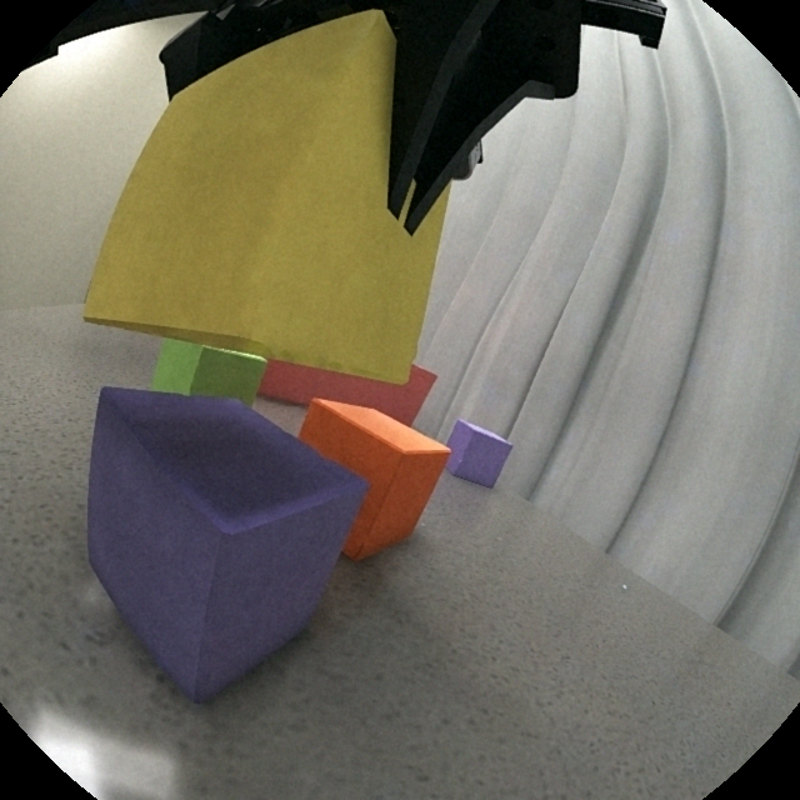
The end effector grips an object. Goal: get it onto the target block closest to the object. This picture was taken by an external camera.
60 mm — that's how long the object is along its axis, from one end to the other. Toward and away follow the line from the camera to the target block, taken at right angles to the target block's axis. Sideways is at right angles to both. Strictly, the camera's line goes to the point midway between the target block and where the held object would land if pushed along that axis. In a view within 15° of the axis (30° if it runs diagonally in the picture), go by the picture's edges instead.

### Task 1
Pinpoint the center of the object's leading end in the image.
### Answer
x=243, y=352

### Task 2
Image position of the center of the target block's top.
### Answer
x=233, y=437

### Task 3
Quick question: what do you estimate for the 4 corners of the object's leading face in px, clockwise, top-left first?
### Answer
x=80, y=321, x=243, y=347, x=411, y=386, x=243, y=353

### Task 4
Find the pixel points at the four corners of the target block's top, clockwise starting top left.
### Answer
x=99, y=383, x=237, y=397, x=373, y=482, x=227, y=532

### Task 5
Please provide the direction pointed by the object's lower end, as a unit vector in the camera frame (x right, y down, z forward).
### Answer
[-0.20, 0.98, 0.03]

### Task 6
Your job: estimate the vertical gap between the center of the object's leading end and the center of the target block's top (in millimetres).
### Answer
20.3 mm

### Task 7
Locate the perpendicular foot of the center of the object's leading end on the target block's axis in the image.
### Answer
x=261, y=355

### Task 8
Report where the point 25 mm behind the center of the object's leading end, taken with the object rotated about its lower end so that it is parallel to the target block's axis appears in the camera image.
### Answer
x=291, y=241

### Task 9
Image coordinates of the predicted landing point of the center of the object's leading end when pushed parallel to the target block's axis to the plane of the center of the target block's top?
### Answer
x=215, y=439

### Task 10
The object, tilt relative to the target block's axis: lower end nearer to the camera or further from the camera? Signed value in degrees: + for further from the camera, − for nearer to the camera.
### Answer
-8

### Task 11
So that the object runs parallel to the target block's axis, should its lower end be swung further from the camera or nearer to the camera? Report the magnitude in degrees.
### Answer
Further, 8°

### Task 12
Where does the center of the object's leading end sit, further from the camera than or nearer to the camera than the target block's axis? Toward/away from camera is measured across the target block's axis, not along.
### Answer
Nearer

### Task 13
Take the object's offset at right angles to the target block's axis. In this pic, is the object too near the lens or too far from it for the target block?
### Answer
Too near

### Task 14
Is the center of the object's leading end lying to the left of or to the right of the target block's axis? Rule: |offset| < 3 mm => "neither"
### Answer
Left

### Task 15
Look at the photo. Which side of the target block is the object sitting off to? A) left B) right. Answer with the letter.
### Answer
A

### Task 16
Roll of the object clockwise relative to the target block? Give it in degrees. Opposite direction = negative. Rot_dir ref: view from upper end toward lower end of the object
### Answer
-1

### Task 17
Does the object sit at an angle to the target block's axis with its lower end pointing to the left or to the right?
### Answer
Right

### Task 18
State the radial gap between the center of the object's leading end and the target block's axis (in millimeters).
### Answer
6.2 mm
